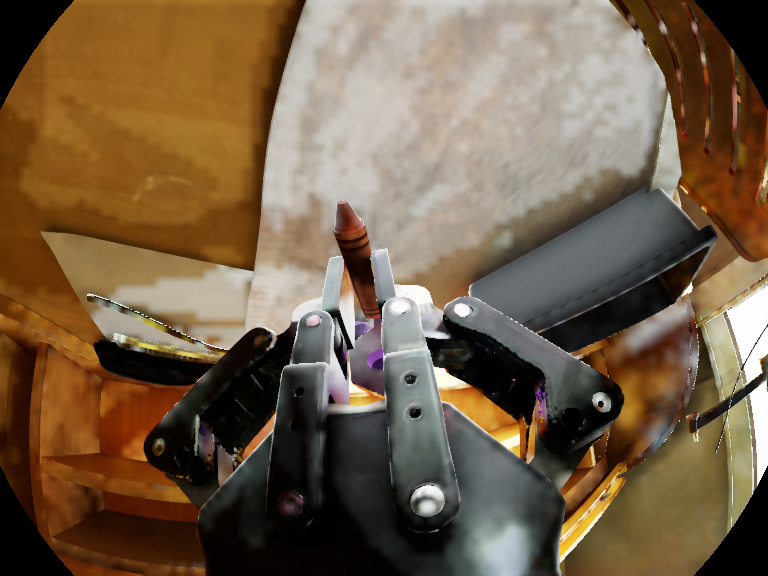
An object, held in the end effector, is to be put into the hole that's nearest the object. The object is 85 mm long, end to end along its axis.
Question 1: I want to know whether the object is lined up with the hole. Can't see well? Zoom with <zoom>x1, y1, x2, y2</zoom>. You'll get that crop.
<zoom>310, 250, 450, 390</zoom>
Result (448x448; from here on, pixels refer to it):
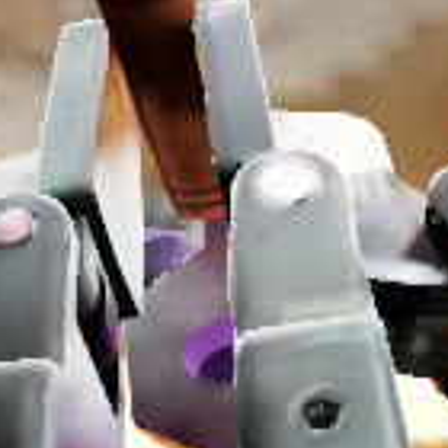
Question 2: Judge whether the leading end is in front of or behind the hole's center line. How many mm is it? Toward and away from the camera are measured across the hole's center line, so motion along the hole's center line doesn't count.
26 mm behind
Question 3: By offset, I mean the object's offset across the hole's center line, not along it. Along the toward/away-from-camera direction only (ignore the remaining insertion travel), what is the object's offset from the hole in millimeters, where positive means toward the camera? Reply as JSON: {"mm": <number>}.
{"mm": -26}
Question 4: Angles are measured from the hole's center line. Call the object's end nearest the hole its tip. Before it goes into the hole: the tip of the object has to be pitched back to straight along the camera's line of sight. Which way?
Away from the lens
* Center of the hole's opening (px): [232, 349]
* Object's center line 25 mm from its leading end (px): [186, 132]
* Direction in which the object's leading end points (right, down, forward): [0.11, 0.53, 0.84]
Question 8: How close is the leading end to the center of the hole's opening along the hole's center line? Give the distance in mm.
Can't tell exactly from nearly end-on: about 0 to 17 mm. A look from the side would settle it.
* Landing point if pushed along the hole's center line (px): [211, 214]
